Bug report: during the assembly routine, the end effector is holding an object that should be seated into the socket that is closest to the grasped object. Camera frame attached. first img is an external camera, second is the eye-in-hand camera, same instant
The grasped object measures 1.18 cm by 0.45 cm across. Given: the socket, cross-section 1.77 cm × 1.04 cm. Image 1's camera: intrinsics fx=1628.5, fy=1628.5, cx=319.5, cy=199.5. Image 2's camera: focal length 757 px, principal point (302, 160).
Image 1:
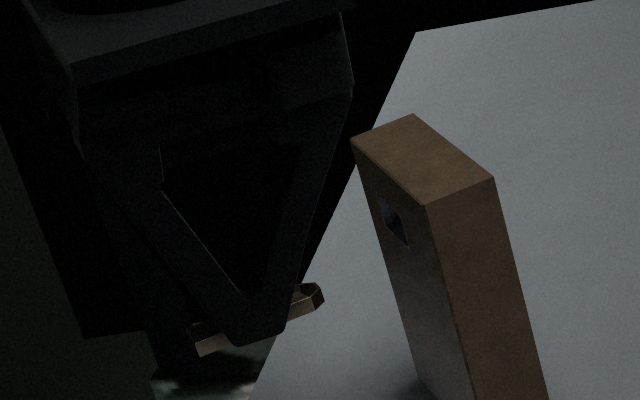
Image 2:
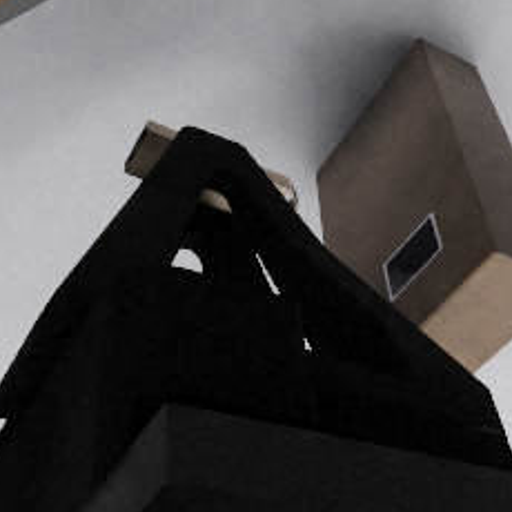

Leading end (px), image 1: (320, 291)
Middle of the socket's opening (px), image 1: (392, 220)
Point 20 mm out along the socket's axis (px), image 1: (327, 247)
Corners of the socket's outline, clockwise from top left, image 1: (376, 193), (399, 215), (408, 248), (385, 225)
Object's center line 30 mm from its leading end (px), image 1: (218, 332)
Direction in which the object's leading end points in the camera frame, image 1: [0.92, -0.36, 0.18]
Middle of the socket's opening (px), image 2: (411, 257)
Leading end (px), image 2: (292, 208)
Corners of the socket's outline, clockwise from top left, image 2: (430, 215), (439, 248), (392, 298), (385, 265)
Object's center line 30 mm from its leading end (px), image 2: (169, 159)
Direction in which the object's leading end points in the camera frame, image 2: [0.85, 0.37, 0.37]
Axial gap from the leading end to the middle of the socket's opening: 26.7 mm
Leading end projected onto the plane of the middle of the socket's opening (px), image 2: (390, 247)
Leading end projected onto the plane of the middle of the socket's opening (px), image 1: (408, 254)
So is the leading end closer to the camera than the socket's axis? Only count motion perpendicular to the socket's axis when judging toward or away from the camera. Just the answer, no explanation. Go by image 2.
No
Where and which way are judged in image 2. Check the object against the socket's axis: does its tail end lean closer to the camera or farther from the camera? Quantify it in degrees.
Closer, 1 degree
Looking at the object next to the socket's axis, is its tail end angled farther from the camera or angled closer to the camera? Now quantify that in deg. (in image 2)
Closer, 1 degree
